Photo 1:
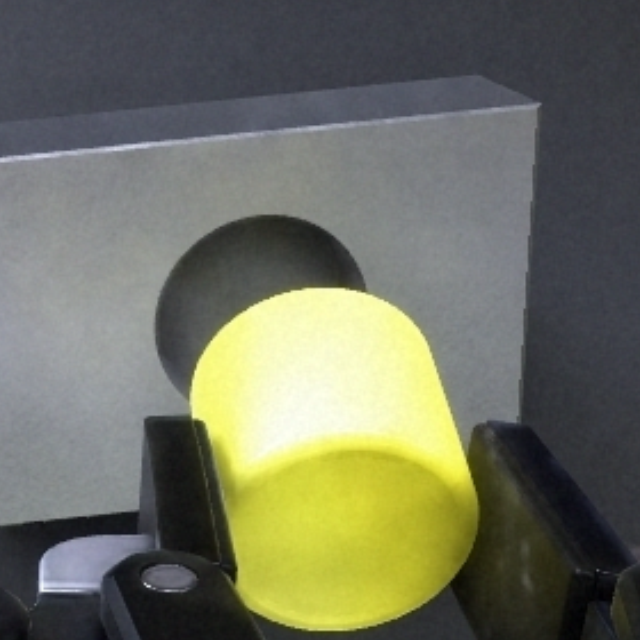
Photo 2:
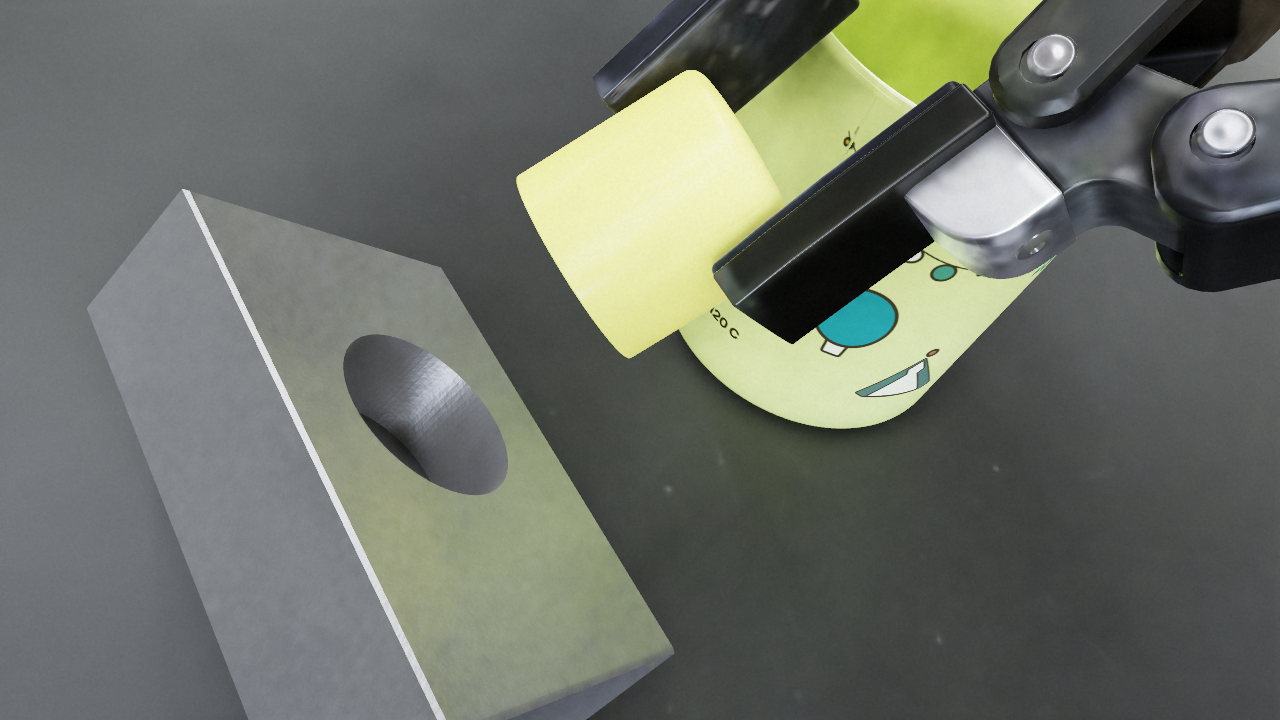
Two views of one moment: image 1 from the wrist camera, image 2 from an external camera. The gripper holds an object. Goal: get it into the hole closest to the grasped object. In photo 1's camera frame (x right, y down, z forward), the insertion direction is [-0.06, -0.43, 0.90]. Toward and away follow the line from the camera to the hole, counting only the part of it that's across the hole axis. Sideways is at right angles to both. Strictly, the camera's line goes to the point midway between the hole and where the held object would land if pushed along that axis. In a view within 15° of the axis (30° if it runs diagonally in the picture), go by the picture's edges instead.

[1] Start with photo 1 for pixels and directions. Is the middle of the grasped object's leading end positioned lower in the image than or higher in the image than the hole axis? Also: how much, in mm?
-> Higher, 1.6 mm
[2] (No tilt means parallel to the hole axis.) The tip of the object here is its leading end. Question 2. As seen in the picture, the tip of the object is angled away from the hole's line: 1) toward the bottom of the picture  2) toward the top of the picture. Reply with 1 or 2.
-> 2
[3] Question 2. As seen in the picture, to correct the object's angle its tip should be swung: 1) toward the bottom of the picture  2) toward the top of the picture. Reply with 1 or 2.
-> 1
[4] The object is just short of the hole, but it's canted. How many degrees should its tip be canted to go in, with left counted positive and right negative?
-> +4.6°
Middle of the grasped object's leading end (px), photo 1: (311, 391)
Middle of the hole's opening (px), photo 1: (261, 322)
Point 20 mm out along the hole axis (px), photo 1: (291, 366)
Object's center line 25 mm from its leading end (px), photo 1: (338, 516)
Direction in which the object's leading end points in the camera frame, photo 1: [0.02, -0.64, 0.76]
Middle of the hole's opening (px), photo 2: (430, 411)
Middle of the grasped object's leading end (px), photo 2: (575, 268)
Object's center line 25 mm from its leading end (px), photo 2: (723, 176)
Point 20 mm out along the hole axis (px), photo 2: (514, 330)
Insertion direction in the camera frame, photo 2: [-0.71, 0.64, 0.30]
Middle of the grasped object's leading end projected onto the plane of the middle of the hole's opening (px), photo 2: (425, 414)
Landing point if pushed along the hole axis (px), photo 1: (257, 312)
